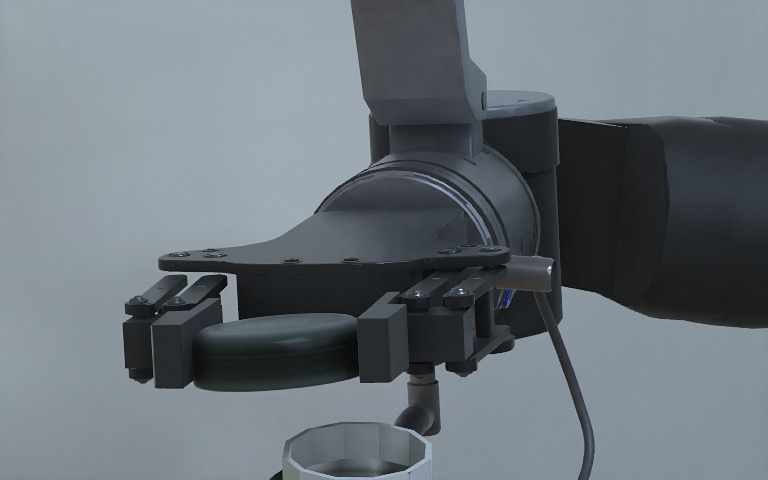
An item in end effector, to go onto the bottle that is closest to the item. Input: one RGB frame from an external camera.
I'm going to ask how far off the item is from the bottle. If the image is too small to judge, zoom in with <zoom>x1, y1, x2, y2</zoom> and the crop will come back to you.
<zoom>80, 40, 520, 480</zoom>
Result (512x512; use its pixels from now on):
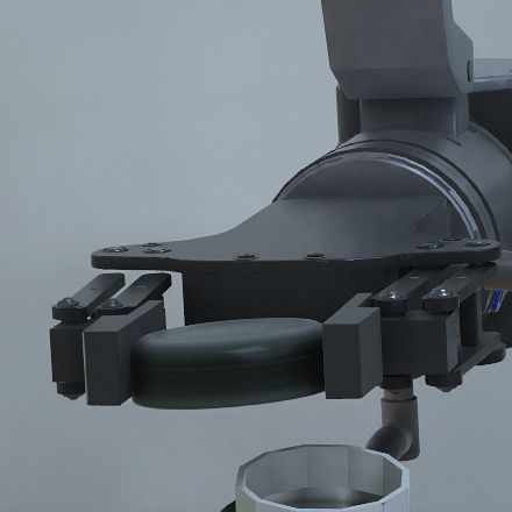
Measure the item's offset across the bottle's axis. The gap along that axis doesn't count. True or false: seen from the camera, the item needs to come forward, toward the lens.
True
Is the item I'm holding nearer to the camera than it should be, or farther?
It's farther than it should be.
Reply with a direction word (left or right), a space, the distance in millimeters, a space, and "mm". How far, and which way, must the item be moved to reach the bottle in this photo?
right 17 mm
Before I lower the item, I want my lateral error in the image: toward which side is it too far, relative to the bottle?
The left.
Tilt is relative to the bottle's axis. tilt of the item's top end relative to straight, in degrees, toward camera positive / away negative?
-14°
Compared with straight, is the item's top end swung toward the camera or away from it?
The top end is swung away from the camera.
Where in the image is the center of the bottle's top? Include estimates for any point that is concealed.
(322, 477)
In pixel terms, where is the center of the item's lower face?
(235, 393)
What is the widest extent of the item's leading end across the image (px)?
206 px
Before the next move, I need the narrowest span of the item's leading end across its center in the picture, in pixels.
28 px
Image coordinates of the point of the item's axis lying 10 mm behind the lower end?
(230, 343)
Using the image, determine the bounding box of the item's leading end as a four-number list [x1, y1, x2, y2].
[132, 376, 337, 410]
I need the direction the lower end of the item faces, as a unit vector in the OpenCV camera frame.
[0.09, 0.99, 0.09]
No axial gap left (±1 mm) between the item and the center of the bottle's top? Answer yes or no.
no
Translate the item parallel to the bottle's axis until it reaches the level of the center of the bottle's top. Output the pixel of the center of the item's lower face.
(236, 470)
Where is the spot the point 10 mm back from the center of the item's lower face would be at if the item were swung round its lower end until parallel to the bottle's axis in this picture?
(234, 346)
